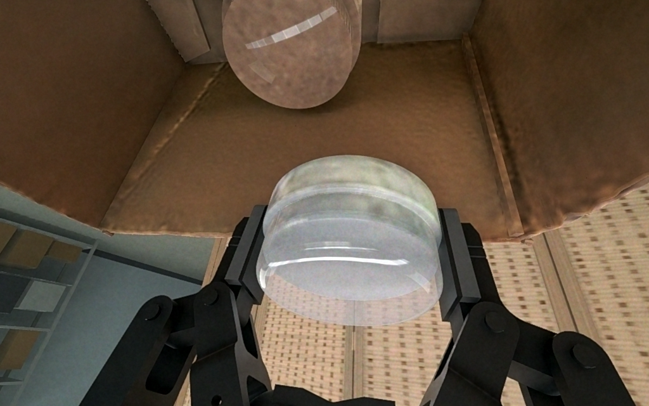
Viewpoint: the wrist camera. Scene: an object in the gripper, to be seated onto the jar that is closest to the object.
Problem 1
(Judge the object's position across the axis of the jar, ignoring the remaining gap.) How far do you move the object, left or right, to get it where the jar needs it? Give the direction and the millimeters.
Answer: 36.7 mm left

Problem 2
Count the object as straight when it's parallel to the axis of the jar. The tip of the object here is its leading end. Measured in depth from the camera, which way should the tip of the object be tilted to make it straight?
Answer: Toward the camera

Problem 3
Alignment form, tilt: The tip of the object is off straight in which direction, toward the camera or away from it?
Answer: The tip is off straight by 11.0° away from the camera.

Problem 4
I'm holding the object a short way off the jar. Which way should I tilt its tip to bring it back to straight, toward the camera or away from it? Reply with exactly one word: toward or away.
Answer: toward

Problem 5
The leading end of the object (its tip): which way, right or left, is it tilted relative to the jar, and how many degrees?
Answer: Right, 3.7°

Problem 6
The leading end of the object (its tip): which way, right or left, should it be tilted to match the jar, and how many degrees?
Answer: Left, 3.7°

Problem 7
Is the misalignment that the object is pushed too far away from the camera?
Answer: Yes

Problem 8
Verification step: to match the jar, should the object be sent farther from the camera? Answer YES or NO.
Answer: NO

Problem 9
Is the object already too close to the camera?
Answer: No
